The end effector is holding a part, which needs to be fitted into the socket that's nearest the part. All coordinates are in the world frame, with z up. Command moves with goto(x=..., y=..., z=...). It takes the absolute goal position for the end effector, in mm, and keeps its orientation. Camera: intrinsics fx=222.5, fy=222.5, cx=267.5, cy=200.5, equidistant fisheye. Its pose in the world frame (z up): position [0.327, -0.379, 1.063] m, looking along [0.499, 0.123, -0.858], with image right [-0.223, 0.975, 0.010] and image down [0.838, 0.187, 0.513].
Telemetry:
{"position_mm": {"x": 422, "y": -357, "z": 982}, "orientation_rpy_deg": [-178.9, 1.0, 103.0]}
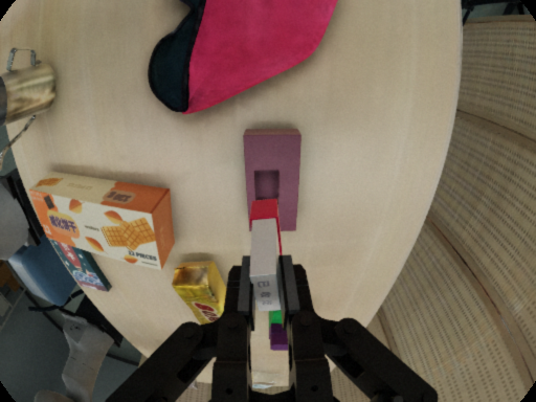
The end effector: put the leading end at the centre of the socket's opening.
goto(x=429, y=-355, z=921)
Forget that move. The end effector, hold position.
goto(x=422, y=-357, z=982)
